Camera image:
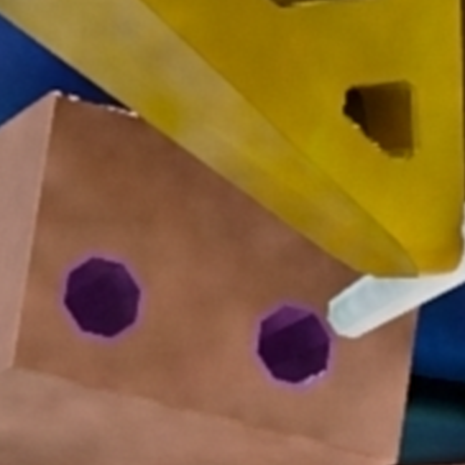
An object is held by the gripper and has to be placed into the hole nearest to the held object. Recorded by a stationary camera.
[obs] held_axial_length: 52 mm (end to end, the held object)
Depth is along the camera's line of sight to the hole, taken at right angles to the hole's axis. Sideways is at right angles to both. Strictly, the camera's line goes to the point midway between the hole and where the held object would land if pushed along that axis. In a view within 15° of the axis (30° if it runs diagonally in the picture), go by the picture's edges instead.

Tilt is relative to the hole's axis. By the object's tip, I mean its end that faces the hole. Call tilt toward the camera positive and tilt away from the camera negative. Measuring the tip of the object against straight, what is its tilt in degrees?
-5°
